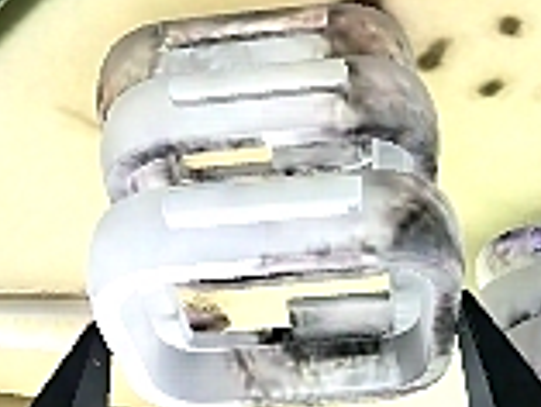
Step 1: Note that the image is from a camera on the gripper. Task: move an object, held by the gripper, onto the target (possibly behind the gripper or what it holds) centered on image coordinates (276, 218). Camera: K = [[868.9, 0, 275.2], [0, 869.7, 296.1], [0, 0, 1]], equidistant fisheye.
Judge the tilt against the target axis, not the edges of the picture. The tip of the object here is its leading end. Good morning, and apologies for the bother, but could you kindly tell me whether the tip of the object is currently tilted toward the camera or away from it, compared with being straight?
Away
